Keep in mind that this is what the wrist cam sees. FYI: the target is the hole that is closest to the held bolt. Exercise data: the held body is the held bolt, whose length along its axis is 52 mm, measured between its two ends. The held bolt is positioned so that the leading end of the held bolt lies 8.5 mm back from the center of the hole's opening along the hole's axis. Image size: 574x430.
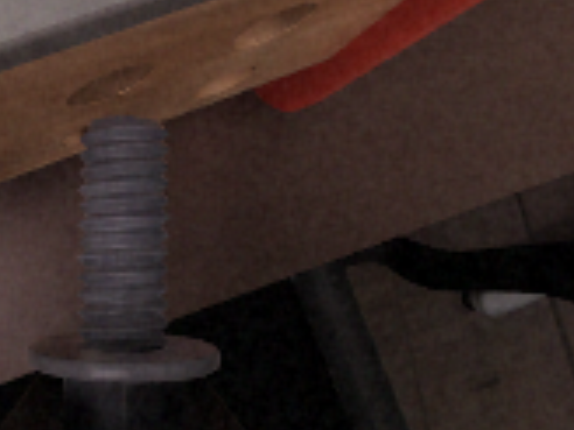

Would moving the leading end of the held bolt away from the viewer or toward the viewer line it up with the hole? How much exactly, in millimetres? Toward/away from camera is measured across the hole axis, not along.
Unclear from this view: somewhere between 6 mm toward and 5 mm away. I'd look again from closer, or from another side.
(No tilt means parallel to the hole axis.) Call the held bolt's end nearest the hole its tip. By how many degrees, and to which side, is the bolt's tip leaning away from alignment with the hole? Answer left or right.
23 degrees, right
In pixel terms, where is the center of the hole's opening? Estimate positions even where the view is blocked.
(110, 86)
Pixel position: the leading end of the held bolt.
(127, 123)
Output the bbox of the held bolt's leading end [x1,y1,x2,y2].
[87, 115, 167, 131]
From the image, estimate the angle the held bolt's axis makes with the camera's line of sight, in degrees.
78
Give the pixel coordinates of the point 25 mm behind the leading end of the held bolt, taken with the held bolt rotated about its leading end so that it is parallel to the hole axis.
(182, 254)
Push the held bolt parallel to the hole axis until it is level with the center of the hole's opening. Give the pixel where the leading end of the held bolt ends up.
(109, 81)
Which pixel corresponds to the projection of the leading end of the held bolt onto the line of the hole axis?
(127, 127)
